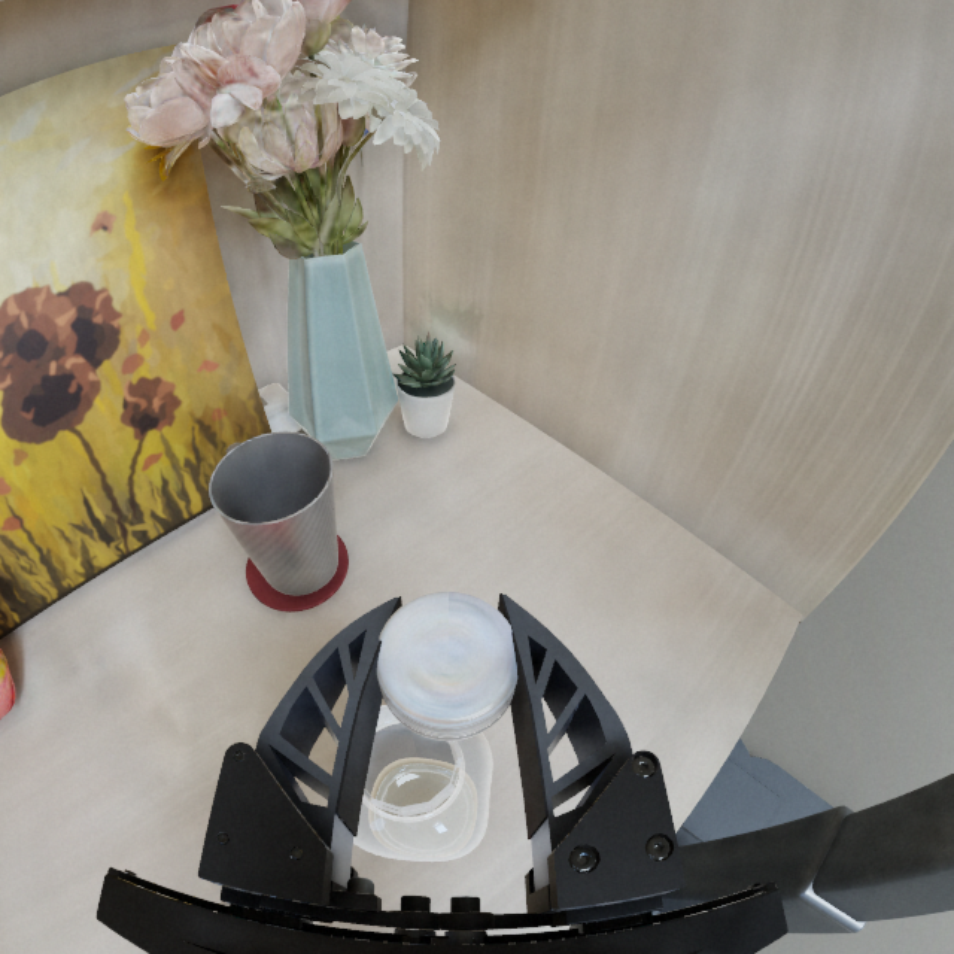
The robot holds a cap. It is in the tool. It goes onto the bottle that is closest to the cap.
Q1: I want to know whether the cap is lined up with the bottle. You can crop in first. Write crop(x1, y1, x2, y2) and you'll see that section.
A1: crop(200, 440, 620, 860)
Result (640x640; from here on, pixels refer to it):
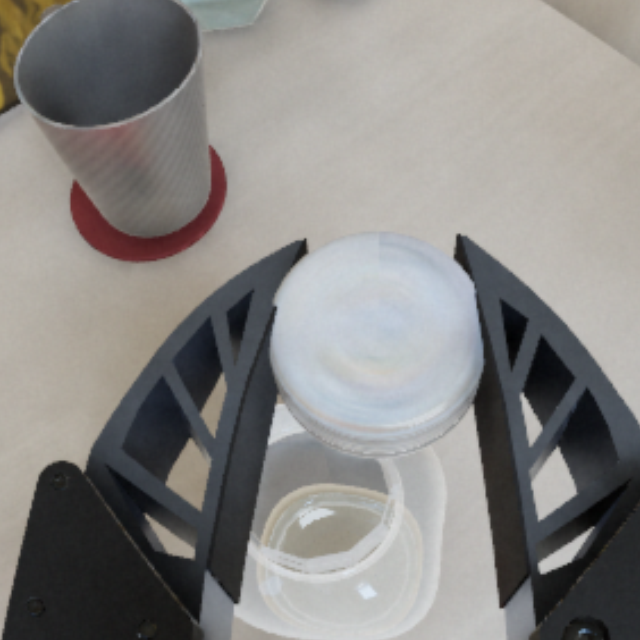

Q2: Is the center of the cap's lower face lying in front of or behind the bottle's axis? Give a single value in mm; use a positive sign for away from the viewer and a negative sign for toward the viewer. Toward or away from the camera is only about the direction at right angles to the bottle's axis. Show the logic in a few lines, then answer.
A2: Leading end at (377, 358), bottle at (308, 481)
Gap along the axis ≈ 10.7 mm
Pushed straight on, it lands at (377, 376)
Its miss has a component of 98.2 px away from the viewer
Scale that way ≈ 4.57 px/mm
Offset = 98.2 / 4.57 = 21.5 mm
Final answer: 21.5

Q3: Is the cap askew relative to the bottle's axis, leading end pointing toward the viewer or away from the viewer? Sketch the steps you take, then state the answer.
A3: If it were straight, the cap would be seen about 21° from end-on
It's seen about 15° from end-on
Its rear end leans 21 - 15 = 6° toward the viewer, so its leading end points away from the viewer
Final answer: away

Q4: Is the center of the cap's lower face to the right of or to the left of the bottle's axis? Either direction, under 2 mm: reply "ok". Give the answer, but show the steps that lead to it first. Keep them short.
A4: Leading end at (377, 358), bottle at (308, 481)
Gap along the axis ≈ 10.7 mm
Pushed straight on, it lands at (377, 376)
Its miss has a component of 81.1 px to the right
Scale that way ≈ 4.94 px/mm
Offset = 81.1 / 4.94 = 16.4 mm
Final answer: right

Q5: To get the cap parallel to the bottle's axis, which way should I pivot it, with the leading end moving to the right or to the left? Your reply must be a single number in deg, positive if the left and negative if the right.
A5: 1

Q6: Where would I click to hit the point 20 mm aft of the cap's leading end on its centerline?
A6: (377, 328)

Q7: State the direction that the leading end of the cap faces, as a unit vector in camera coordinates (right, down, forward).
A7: [-0.05, 0.62, 0.78]

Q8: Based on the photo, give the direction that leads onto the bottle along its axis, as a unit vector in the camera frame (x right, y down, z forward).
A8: [-0.06, 0.70, 0.71]
